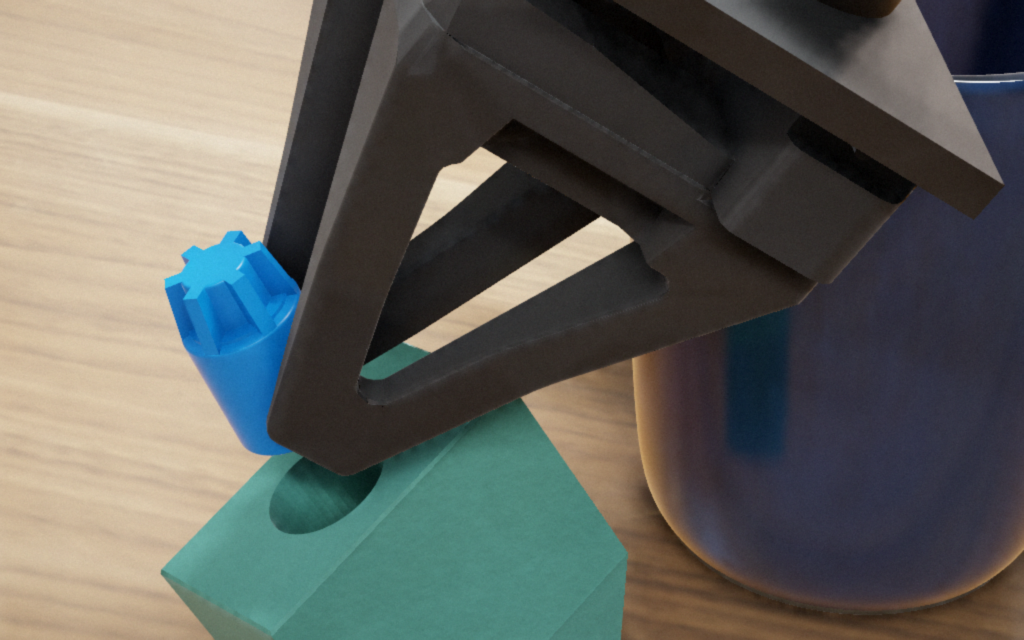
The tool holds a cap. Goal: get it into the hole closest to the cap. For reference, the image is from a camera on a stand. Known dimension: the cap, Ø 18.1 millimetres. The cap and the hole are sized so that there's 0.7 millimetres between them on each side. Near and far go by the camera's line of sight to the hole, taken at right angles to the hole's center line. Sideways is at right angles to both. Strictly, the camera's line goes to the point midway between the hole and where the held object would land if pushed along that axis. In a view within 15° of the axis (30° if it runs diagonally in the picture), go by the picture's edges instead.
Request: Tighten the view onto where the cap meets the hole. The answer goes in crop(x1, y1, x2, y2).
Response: crop(0, 150, 490, 640)
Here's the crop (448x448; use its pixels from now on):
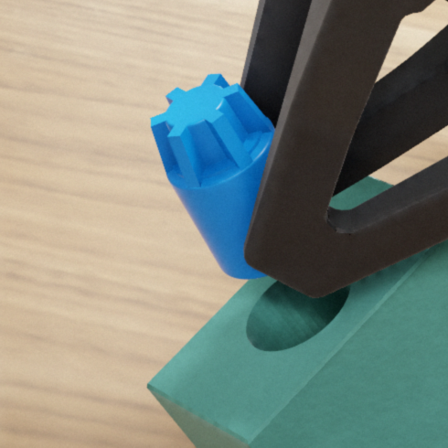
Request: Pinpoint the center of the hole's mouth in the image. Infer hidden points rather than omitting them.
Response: (298, 305)
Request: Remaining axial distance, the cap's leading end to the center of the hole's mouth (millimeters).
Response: 13 mm
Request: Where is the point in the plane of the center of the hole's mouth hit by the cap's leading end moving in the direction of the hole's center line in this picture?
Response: (311, 296)
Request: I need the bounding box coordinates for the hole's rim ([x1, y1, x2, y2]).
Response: [246, 261, 350, 351]
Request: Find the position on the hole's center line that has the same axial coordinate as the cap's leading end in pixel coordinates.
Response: (256, 251)
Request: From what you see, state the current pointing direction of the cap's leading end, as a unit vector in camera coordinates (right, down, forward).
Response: [0.37, 0.75, 0.55]
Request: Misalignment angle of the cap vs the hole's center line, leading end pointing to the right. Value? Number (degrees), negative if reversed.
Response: -7
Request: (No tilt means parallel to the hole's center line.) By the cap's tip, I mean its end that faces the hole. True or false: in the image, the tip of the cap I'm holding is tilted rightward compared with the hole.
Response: False
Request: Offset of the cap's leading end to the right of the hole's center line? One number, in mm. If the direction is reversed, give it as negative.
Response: 3
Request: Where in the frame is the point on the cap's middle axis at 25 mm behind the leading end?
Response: (204, 122)
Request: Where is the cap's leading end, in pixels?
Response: (270, 241)
